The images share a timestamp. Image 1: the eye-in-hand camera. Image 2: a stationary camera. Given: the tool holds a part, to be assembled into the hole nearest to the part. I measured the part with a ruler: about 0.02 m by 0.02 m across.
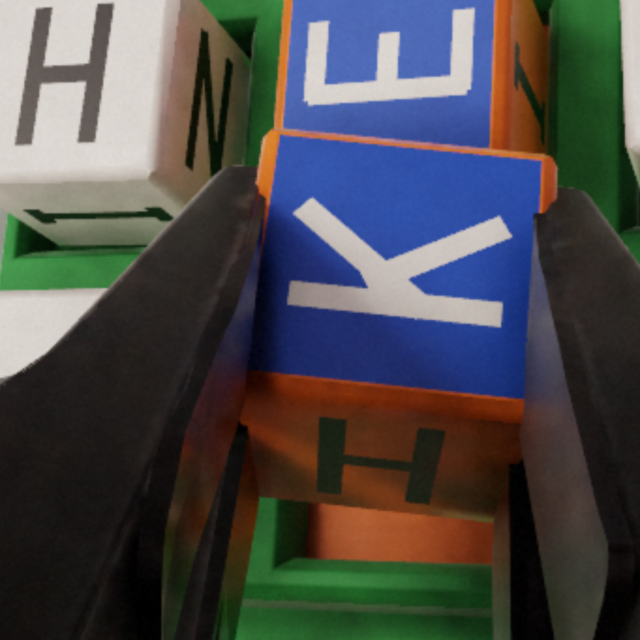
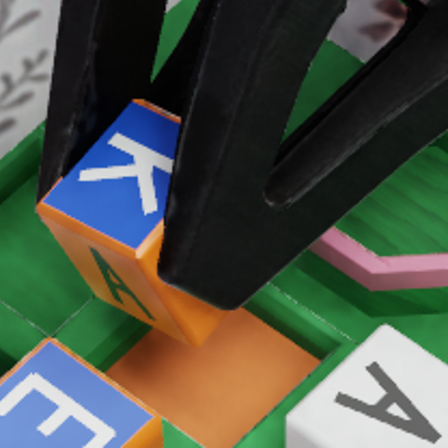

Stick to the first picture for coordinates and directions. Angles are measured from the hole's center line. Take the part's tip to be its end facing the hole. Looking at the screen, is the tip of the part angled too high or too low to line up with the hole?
Too low

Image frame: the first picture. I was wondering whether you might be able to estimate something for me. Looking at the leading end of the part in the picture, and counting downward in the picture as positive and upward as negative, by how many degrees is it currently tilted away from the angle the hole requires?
+11°

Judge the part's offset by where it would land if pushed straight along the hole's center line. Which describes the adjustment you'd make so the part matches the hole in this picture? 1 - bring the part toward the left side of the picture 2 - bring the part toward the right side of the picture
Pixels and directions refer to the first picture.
1

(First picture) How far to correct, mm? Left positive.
2.0 mm

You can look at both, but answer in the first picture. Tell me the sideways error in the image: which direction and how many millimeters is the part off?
Right, 2.0 mm

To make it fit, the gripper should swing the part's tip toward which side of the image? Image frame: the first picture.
Right
